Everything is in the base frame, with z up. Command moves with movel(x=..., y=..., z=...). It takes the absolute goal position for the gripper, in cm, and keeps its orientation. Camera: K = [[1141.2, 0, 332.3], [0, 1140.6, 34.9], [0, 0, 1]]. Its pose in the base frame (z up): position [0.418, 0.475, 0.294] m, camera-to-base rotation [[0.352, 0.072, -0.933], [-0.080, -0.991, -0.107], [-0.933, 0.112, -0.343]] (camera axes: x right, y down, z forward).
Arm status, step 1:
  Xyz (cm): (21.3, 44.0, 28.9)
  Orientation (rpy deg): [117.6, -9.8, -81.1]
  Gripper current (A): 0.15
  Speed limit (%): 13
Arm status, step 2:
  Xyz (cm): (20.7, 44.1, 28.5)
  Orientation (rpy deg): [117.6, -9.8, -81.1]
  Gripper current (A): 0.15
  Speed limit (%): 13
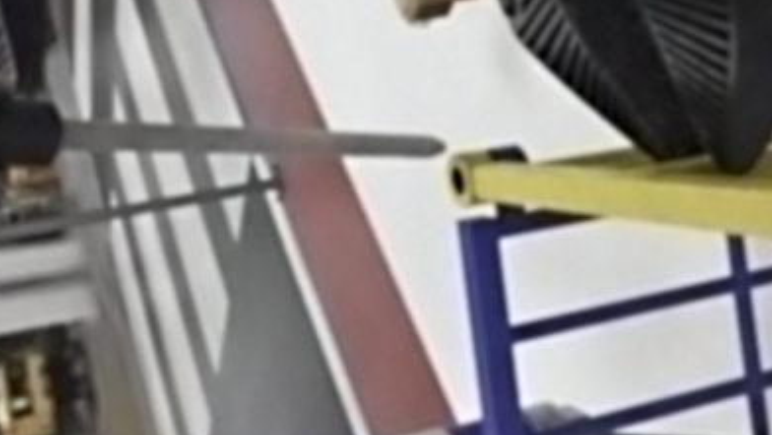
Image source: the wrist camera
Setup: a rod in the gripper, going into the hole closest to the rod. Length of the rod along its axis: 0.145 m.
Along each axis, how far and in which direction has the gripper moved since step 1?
(-0.6, 0.1, -0.4)
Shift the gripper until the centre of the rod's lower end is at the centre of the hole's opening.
movel(x=20.8, y=43.2, z=28.2)
